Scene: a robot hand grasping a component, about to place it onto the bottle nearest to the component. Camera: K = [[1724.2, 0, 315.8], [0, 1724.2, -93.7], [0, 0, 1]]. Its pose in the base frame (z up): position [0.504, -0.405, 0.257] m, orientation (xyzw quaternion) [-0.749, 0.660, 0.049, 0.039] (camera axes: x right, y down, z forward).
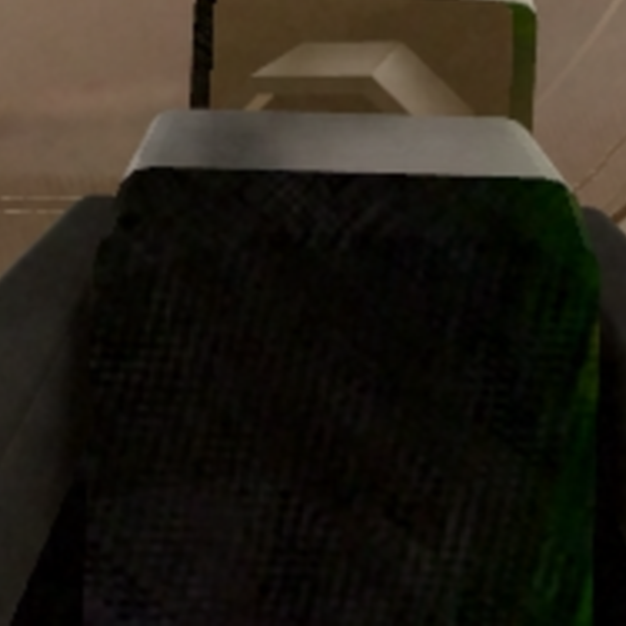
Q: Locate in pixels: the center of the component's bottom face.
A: [334, 328]
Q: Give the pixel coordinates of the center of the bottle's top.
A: [314, 223]
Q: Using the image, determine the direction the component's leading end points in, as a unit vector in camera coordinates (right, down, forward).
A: [0.00, 0.01, 1.00]
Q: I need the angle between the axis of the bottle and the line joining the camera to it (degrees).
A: 13°
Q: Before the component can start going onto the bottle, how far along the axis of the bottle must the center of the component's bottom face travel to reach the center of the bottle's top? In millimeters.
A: Unclear from nearly end-on: about 1 to 15 mm. A look from the side would settle it.
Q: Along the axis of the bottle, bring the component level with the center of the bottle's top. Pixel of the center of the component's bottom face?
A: [339, 316]
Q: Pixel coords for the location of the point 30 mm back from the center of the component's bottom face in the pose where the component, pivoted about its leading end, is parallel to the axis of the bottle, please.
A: [270, 465]
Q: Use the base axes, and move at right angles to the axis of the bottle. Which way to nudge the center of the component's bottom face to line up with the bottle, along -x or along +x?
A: +x
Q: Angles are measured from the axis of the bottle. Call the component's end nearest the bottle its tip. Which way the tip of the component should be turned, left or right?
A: It should be turned to the right.
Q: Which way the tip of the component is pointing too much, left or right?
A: It points too much to the left.
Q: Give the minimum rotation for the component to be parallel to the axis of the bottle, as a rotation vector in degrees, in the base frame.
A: [-7, -2, 0]
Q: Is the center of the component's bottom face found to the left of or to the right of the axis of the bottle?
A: right
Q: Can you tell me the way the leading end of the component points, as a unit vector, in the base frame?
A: [-0.03, 0.12, -0.99]
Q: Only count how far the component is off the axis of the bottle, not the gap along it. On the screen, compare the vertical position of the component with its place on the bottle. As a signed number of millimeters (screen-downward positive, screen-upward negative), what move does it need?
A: -6.9 mm
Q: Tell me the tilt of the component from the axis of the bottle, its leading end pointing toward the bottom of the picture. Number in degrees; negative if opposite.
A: 1
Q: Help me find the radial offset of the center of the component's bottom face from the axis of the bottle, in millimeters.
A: 7.1 mm
